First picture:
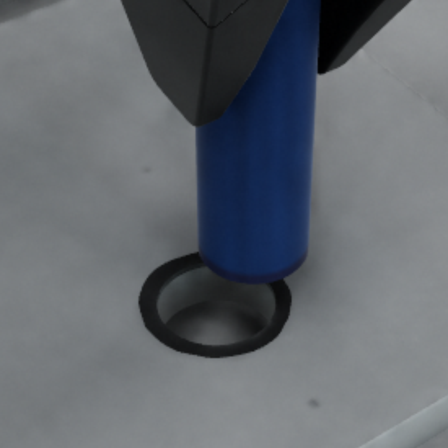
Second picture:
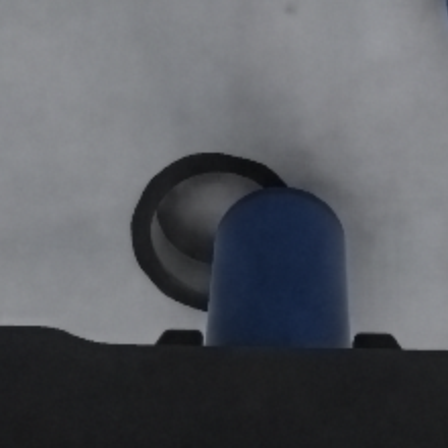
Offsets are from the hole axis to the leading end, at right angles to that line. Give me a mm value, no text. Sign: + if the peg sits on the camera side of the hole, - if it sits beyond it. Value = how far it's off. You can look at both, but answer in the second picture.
1.9
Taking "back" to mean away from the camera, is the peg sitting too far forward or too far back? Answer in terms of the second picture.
too far forward
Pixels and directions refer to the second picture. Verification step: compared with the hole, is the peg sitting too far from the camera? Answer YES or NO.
NO
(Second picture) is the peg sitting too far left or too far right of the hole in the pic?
too far right
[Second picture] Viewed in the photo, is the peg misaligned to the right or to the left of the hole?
Right
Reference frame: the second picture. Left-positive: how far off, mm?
-7.7 mm
